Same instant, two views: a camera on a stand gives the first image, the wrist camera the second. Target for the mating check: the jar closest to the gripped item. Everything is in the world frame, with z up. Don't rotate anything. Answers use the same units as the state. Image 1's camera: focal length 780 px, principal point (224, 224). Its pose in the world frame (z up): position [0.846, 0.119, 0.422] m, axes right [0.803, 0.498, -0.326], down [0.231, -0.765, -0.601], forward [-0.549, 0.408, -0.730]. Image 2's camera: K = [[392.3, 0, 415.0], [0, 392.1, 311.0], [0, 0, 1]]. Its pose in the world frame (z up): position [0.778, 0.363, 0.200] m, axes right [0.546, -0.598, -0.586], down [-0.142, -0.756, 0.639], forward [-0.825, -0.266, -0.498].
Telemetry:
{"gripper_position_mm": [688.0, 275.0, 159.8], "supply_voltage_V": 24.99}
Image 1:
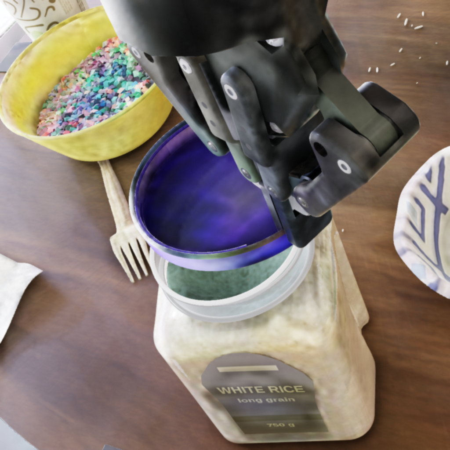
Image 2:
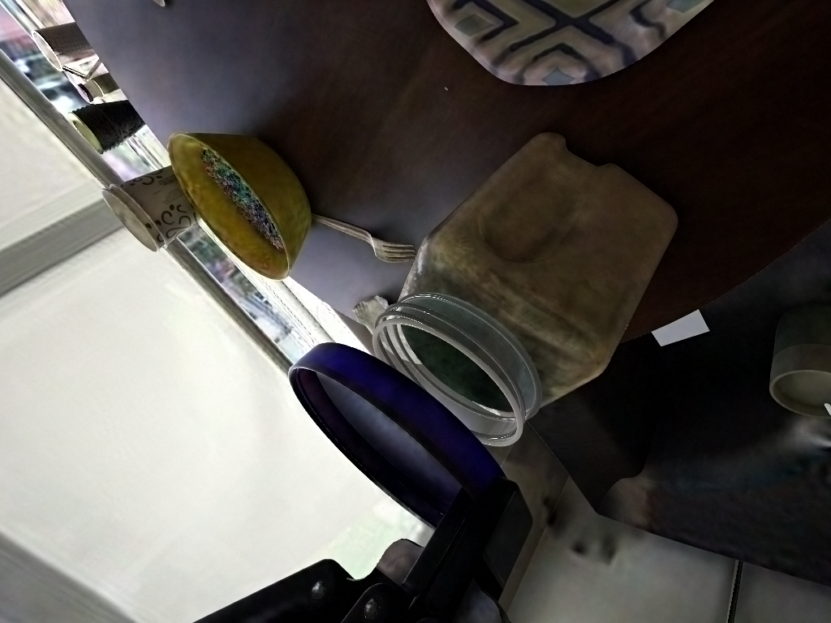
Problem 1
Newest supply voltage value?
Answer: 24.99 V

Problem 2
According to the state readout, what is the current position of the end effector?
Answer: [688.0, 275.0, 159.8]

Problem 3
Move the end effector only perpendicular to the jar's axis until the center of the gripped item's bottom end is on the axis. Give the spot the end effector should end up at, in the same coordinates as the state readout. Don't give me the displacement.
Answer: [671.5, 266.2, 159.8]
